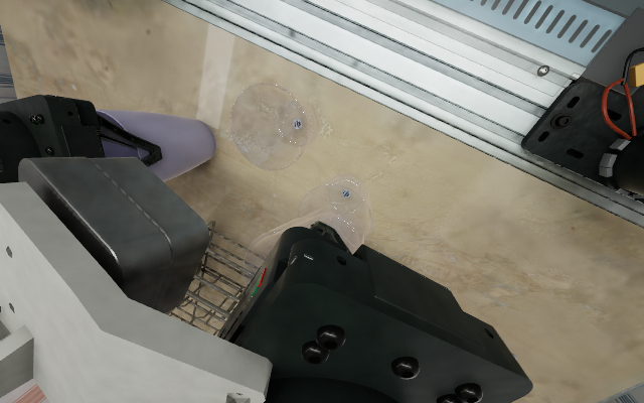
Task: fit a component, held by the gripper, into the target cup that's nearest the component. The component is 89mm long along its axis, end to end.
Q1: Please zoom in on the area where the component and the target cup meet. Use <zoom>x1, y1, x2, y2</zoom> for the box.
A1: <zoom>280, 170, 410, 300</zoom>
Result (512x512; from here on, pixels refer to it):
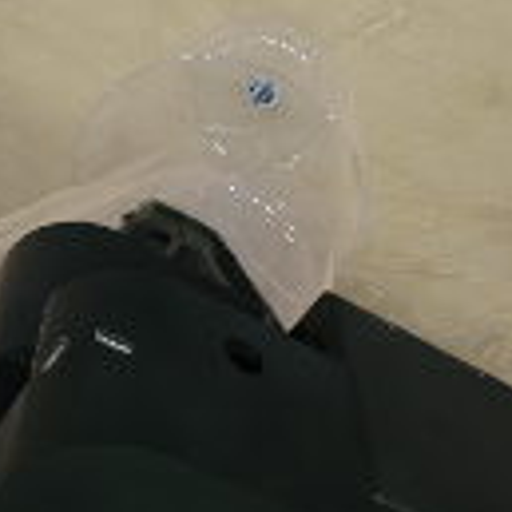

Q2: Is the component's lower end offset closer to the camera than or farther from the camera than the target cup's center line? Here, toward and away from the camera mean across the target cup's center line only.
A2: Farther

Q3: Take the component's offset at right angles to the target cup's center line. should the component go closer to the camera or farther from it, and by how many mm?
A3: closer to the camera, 7.1 mm

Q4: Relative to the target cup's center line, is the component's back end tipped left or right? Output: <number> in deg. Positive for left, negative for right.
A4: 9

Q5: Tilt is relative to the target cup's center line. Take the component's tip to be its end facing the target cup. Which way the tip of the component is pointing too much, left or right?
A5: It points too much to the right.

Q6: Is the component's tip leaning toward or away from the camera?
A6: It's leaning away from the camera.

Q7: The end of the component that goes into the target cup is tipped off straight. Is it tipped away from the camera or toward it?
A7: away

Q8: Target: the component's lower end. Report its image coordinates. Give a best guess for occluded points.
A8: [220, 257]

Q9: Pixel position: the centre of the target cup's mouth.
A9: [211, 202]

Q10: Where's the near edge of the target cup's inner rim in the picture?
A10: [263, 76]

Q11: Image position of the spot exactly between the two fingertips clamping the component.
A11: [162, 245]

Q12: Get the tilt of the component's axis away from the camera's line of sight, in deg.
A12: 31 degrees

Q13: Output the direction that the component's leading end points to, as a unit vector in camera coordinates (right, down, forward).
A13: [0.38, -0.26, 0.89]

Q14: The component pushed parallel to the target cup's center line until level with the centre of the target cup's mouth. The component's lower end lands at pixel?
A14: [228, 234]

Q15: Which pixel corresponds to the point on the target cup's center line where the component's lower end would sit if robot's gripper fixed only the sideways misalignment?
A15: [201, 223]
